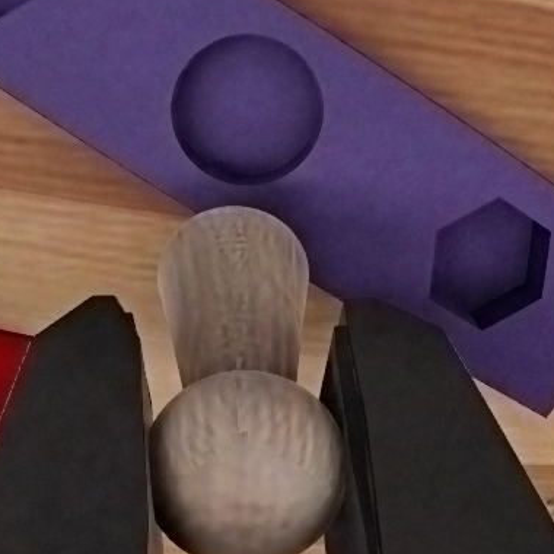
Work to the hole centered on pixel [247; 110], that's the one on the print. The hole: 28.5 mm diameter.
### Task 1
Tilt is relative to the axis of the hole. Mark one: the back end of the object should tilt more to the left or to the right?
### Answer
left
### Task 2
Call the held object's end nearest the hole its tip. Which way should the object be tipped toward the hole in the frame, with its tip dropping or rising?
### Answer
dropping
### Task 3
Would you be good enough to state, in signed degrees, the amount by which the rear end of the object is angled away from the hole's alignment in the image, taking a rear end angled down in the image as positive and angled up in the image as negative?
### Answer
+4°
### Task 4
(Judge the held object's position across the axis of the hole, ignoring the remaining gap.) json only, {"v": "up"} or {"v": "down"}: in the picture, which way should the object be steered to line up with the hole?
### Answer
{"v": "up"}
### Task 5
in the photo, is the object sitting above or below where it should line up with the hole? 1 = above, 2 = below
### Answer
2
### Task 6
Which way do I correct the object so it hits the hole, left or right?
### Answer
right
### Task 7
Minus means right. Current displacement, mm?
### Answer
2.0 mm
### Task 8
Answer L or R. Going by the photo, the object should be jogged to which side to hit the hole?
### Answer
R
